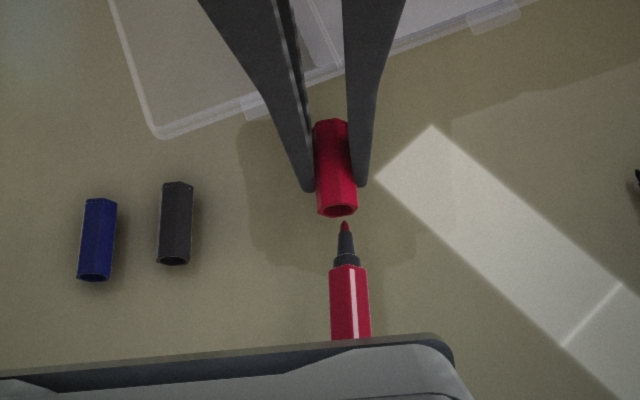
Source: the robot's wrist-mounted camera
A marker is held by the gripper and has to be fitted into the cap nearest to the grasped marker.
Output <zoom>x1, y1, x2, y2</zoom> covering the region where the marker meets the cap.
<zoom>270, 170, 440, 340</zoom>
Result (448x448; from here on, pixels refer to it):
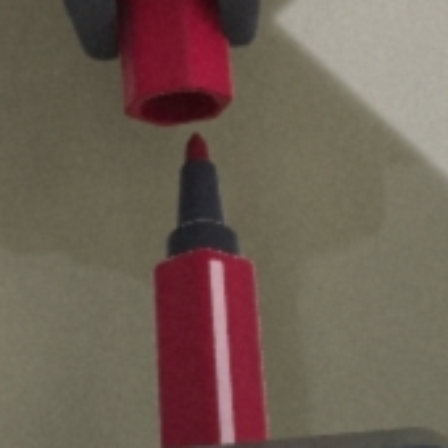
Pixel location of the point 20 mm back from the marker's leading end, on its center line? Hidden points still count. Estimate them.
(205,298)
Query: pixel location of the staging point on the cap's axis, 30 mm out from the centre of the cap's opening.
(202,390)
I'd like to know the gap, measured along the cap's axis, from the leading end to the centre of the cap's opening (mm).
3.0
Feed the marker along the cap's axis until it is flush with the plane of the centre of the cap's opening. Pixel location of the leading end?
(193,106)
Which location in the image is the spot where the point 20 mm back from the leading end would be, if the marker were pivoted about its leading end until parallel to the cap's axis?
(211,320)
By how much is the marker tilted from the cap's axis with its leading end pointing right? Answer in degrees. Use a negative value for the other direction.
1
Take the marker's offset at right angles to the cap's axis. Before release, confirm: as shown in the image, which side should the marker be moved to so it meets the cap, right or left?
Left
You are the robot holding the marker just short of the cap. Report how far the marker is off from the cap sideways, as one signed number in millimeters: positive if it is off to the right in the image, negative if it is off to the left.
+1.5 mm
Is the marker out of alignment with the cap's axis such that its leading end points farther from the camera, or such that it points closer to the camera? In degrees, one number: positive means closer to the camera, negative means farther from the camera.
-16
